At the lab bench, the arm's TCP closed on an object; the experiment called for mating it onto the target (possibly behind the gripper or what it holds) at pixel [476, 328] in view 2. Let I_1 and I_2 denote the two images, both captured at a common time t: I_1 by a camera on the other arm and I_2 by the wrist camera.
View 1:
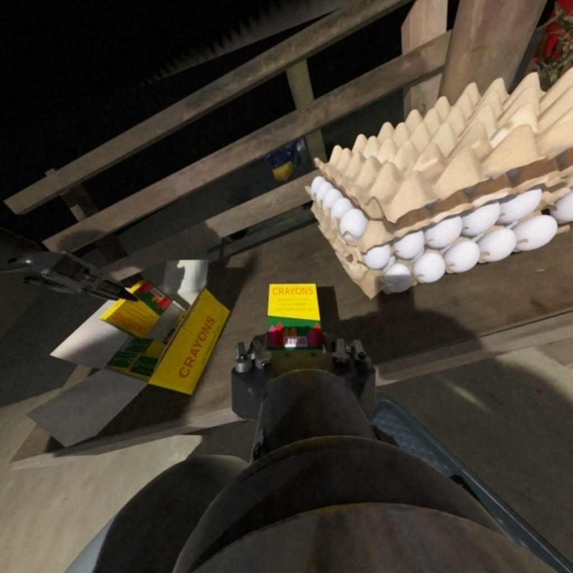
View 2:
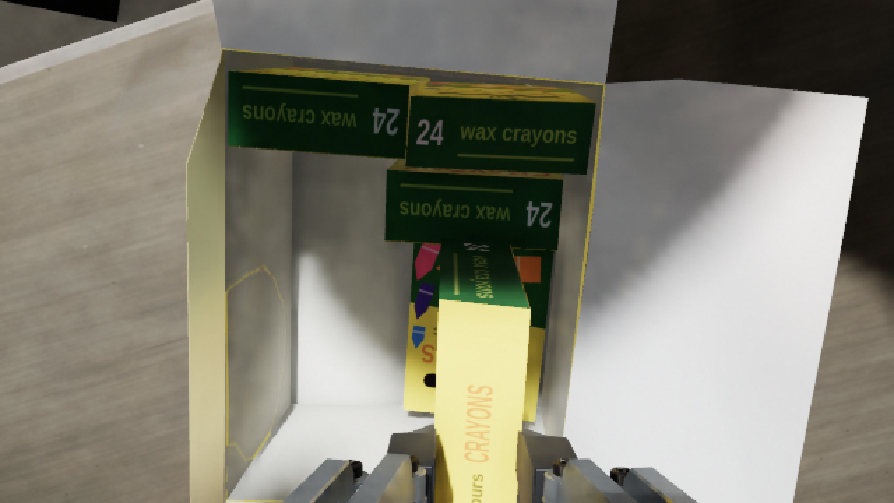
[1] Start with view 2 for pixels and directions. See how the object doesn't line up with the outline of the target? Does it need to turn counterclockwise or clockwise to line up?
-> clockwise
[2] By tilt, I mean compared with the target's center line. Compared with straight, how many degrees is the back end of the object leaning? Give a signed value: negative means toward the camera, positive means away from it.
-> +3°
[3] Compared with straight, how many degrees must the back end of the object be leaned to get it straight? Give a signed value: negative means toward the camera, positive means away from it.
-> -3°
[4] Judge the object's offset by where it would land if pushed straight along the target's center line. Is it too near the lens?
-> Yes
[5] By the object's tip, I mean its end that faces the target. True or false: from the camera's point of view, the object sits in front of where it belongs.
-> True
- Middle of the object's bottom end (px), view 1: (155, 317)
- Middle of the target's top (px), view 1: (181, 327)
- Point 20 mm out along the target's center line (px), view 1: (175, 323)
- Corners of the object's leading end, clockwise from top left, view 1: (166, 300), (173, 300), (142, 338), (134, 338)
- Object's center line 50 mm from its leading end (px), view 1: (134, 303)
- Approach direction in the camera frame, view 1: [0.33, 0.64, 0.69]
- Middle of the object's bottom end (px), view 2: (470, 355)
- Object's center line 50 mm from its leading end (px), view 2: (467, 419)
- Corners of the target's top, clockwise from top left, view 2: (414, 229), (556, 241), (534, 421), (401, 409)
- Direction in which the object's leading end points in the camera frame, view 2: [0.05, -0.28, 0.96]
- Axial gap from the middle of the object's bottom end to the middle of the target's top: 68.6 mm
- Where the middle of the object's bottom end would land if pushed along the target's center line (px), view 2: (470, 304)
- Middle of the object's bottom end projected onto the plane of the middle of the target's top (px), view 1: (180, 331)
